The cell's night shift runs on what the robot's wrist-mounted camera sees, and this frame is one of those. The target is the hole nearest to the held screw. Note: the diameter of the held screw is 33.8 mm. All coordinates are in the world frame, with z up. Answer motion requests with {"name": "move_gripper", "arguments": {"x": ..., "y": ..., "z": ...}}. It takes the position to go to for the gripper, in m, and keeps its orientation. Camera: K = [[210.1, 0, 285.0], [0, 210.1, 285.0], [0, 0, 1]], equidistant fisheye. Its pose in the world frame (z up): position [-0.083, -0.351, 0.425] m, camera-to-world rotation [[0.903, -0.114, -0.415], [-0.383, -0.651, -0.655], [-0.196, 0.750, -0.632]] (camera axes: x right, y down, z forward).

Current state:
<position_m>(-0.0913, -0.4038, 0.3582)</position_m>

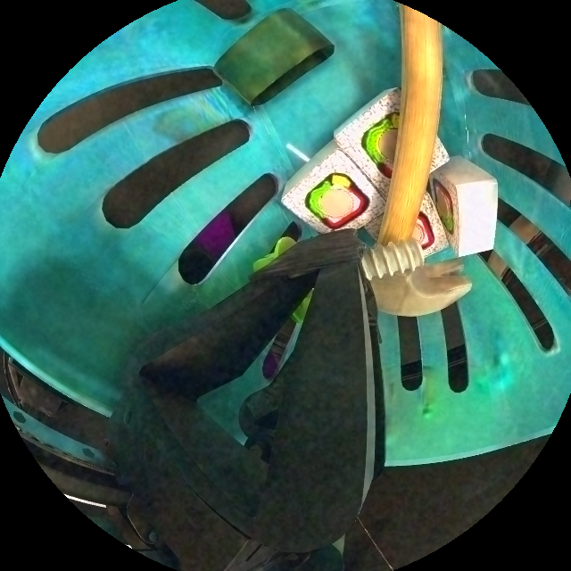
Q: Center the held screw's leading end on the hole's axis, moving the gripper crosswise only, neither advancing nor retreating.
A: {"name": "move_gripper", "arguments": {"x": -0.0913, "y": -0.3988, "z": 0.3540}}
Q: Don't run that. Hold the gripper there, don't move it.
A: {"name": "move_gripper", "arguments": {"x": -0.0913, "y": -0.4038, "z": 0.3582}}
